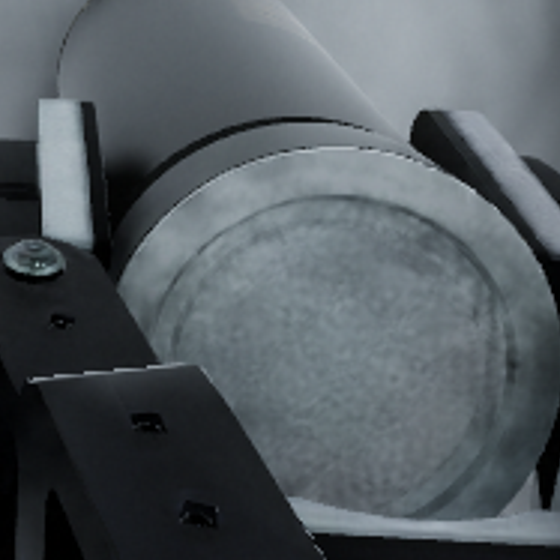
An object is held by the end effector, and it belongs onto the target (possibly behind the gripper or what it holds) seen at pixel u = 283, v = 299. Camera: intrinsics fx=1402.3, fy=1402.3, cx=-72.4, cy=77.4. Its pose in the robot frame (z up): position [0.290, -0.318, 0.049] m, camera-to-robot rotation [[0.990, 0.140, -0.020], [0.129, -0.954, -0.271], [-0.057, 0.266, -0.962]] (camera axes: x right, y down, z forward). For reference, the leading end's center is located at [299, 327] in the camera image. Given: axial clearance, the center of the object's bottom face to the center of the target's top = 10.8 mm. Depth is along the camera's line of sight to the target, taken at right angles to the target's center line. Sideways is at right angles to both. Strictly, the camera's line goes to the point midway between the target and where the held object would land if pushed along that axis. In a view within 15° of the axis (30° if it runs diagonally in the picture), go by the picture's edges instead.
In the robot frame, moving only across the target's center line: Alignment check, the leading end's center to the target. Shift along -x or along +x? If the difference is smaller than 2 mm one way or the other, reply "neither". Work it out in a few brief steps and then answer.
Move right ≈ -0.3 mm, along [0.84, 0.55, 0.00]
Move farther from the camera ≈ 2.1 mm, along [0.55, -0.84, 0.00]
x: -0.3 × 0.84 + 2.1 × 0.55 = 0.9 mm
=> neither
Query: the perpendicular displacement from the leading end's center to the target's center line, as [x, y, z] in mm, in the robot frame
[0.9, -1.9, 0.0]
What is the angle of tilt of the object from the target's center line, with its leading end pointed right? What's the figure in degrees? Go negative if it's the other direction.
-3
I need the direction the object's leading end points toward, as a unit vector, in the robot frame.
[0.02, -0.13, -0.99]
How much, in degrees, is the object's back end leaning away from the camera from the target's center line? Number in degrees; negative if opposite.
-7
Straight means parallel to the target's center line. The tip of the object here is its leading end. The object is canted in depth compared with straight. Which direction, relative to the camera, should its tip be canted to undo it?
Toward the camera
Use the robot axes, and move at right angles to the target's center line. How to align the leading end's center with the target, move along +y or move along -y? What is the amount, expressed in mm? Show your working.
Move right ≈ -0.3 mm, along [0.84, 0.55, 0.00]
Move farther from the camera ≈ 2.1 mm, along [0.55, -0.84, 0.00]
y: -0.3 × 0.55 + 2.1 × -0.84 = -1.9 mm
=> -y, 1.9 mm
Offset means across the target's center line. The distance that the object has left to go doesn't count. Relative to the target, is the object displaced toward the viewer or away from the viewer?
Toward the viewer
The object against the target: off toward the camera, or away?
toward the camera
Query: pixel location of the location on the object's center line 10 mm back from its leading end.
[320, 361]
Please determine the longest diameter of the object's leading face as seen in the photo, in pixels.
426 px
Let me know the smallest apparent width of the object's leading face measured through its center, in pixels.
397 px
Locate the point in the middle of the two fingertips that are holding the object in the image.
[245, 172]
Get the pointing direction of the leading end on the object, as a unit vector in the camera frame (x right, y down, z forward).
[0.06, -0.14, 0.99]
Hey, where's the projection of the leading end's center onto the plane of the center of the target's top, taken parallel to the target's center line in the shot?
[278, 282]
